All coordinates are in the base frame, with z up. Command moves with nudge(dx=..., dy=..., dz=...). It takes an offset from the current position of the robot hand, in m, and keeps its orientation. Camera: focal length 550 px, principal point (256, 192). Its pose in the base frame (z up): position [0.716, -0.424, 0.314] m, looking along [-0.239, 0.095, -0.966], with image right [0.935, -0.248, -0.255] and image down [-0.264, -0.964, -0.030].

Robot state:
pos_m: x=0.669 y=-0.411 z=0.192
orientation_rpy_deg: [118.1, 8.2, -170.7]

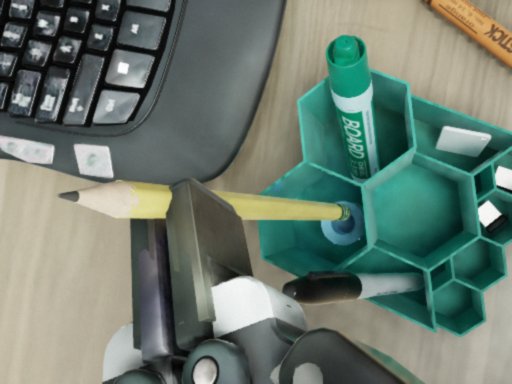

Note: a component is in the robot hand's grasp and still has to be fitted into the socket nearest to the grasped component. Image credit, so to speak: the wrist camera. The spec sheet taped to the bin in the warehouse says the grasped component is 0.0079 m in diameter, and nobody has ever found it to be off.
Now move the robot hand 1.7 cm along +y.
nudge(dx=0.000, dy=0.017, dz=0.000)

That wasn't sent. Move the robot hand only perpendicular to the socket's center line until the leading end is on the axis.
nudge(dx=-0.006, dy=-0.005, dz=0.000)
